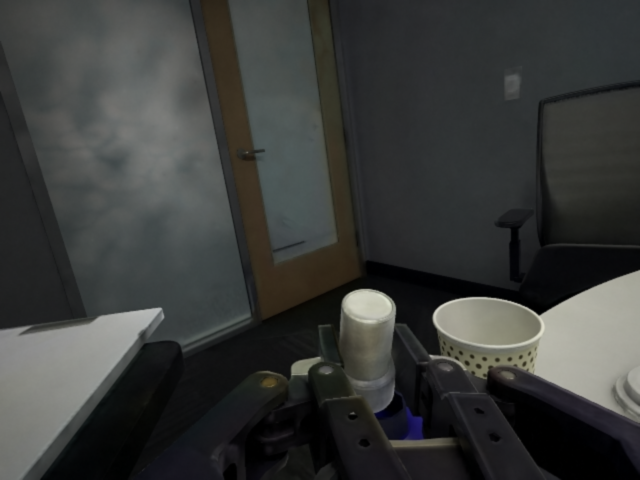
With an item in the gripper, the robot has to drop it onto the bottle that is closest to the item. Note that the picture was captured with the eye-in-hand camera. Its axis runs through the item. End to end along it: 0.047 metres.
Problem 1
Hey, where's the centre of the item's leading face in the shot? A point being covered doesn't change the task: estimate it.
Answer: (361, 386)
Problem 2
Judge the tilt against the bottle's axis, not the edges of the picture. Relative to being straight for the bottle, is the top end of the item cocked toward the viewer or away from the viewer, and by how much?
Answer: Toward the viewer, 14.0°
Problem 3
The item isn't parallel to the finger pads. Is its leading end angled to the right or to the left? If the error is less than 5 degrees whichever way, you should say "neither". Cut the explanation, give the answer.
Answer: neither
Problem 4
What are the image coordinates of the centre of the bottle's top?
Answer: (381, 402)
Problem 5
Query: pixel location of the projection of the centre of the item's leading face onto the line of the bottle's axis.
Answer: (379, 384)
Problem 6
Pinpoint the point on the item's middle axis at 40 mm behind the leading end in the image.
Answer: (367, 317)
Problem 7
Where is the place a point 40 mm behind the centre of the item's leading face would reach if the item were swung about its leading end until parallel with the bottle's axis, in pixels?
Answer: (351, 305)
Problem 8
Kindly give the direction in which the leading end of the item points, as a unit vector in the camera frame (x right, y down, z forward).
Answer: [-0.01, 0.88, 0.47]
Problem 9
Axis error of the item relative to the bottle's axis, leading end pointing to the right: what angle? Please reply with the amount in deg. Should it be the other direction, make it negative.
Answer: -8.9
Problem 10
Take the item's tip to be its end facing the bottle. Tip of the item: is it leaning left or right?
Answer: Left.
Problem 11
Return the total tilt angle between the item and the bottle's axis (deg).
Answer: 16.5 degrees
